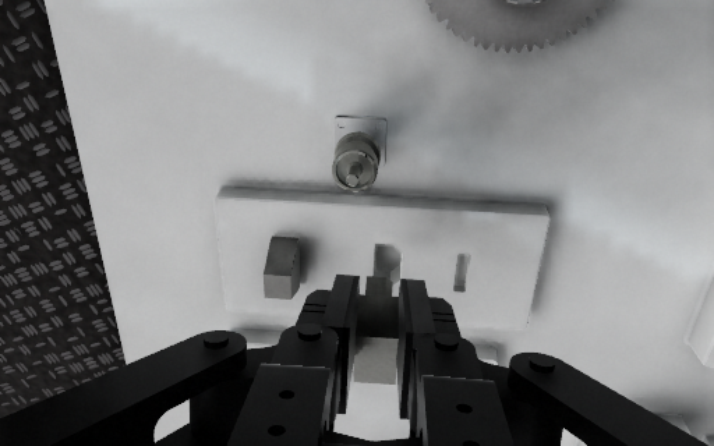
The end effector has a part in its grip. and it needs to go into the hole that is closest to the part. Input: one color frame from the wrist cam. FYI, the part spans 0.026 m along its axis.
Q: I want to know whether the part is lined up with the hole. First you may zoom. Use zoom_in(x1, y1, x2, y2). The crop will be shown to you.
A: zoom_in(300, 170, 510, 380)
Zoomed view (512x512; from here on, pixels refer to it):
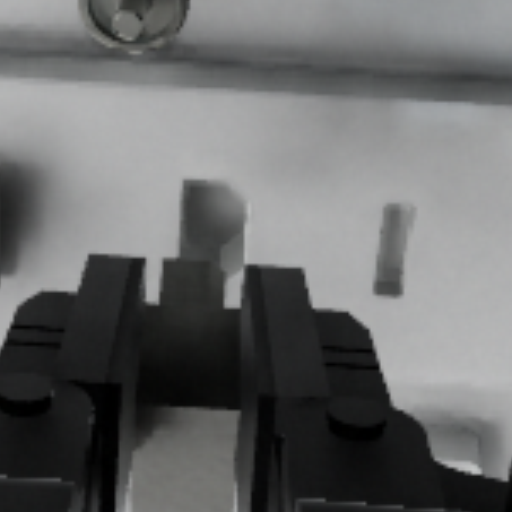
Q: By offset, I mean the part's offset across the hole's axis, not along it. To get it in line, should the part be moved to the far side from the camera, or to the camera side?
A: To the far side from the camera, 5 mm.
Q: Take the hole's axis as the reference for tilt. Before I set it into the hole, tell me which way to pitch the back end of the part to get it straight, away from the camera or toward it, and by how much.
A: Toward the camera by 10.5°
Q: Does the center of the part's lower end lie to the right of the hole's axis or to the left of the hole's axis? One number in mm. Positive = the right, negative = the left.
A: -2
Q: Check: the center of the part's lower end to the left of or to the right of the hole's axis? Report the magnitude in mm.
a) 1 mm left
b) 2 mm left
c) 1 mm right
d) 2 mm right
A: b
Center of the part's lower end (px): [192, 305]
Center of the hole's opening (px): [213, 234]
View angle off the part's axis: 46.3°
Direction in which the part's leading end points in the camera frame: [0.07, -0.63, 0.78]
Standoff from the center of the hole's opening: 25 mm
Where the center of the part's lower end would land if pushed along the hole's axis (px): [199, 204]
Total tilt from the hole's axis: 10.5°
